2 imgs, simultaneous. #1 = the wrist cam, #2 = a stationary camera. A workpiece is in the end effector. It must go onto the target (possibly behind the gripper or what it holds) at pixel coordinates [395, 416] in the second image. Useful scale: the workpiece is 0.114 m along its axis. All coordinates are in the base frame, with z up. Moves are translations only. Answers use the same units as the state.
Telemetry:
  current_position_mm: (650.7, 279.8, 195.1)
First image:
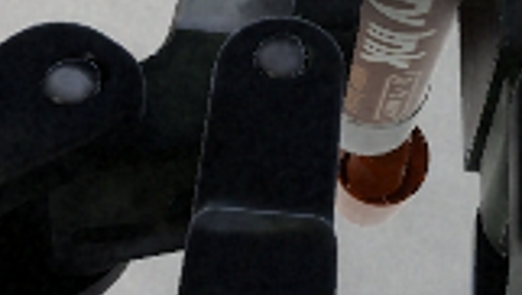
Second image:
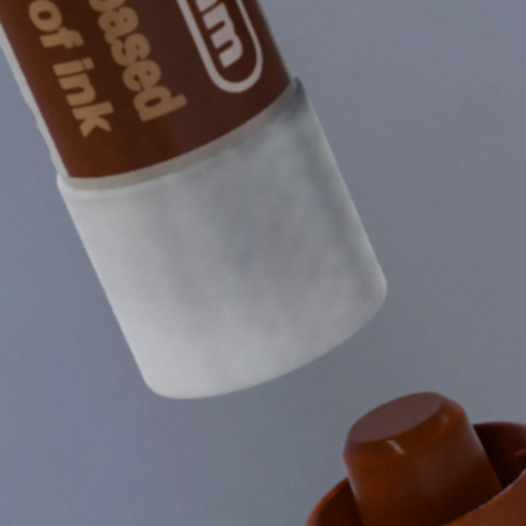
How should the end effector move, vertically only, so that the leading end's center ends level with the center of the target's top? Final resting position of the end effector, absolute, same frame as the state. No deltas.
(650.7, 279.8, 186.7)
